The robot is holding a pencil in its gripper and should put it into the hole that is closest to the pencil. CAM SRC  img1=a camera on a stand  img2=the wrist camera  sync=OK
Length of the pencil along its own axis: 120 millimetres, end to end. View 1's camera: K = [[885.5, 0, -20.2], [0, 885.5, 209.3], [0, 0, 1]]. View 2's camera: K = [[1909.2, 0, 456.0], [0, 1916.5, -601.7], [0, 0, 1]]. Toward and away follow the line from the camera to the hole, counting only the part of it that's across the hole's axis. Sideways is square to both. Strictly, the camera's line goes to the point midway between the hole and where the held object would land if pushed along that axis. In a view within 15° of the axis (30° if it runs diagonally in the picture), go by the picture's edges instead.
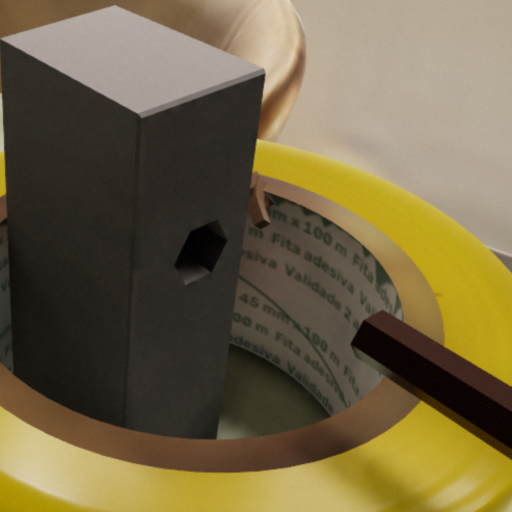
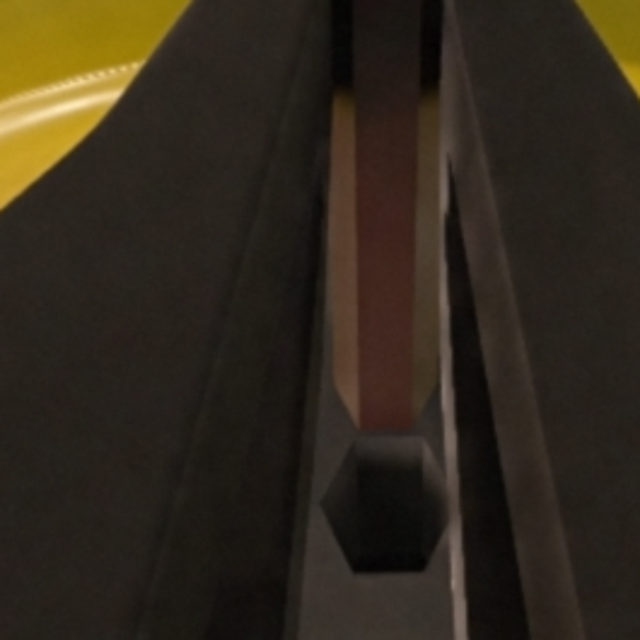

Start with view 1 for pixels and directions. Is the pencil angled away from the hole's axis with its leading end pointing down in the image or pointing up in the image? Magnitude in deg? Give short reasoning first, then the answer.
Leading end at (368, 333)
10 mm back along its center line: (433, 374)
If it were straight, that would be at (433, 374)
The difference has a component of 0.3 px up in the image
At about 7.8 px/mm, that's 0.3 / 7.8 = 0.0 mm
Its tail end leans asin(0.0 / 10) = 0° that way
So: 0°
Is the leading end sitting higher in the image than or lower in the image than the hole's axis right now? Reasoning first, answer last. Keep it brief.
Leading end at (368, 333), hole at (201, 252)
Gap along the axis ≈ 31.9 mm
Pushed straight in, it lands at (203, 228)
Its miss has a component of 21.6 px up in the image
Scale that way ≈ 6.08 px/mm
Offset = 21.6 / 6.08 = 3.6 mm
So: higher
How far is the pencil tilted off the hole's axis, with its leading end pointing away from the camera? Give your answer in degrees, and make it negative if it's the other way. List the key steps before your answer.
If it were straight, the pencil would be seen about 67° from end-on
It's seen about 66° from end-on
Its tail end leans 67 - 66 = 1° towards the camera, so its leading end points away from the camera
So: 1
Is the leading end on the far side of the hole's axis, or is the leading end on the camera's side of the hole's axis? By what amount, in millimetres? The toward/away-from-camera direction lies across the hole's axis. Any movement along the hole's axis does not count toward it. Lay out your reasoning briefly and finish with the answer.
View 1: leading end at (368, 333), hole at (201, 252)
View 2: leading end at (385, 383), hole at (388, 503)
Let g be the gap along the axis, d the offset away from view 1's camera, and s the offset downward in view 1
s ≈ -3.6 mm
In view 1 it looks 24.6 mm out along the axis: 0.83 g + 0.56 d + 0.01 s = 24.6
In view 2 it looks -0.1 mm across the axis (right is positive): -0.71 d + 0.71 s = -0.1
Solving: g = 32.0 mm, d = -3.5 mm
So: camera's side, 3.5 mm
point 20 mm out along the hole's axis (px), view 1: (295, 315)
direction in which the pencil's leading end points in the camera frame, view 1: [-0.52, -0.43, 0.74]
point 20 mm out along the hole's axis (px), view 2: (386, 392)
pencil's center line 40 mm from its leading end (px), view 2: (387, 79)
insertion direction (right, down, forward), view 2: [-0.01, 0.79, 0.61]
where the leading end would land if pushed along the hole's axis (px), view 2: (389, 566)
